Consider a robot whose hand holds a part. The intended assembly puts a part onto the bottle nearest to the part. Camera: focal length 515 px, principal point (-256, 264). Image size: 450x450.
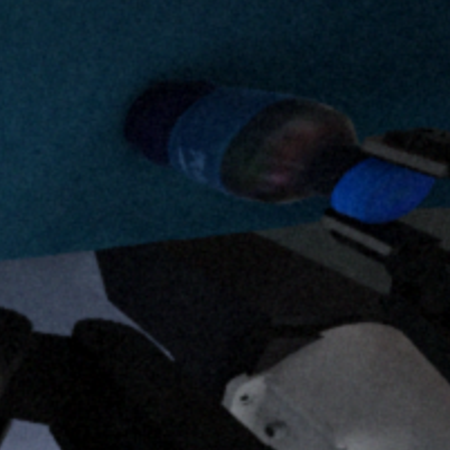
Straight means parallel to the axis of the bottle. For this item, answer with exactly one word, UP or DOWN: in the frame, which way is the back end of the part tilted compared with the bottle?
DOWN
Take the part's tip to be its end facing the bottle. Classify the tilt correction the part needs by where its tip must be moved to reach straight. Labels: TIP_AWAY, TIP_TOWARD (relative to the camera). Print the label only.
TIP_AWAY
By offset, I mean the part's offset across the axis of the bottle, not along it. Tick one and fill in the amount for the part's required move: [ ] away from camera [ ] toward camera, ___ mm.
Toward camera, 2.9 mm
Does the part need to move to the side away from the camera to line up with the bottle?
No
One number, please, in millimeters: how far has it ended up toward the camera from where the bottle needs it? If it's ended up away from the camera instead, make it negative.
-2.9 mm
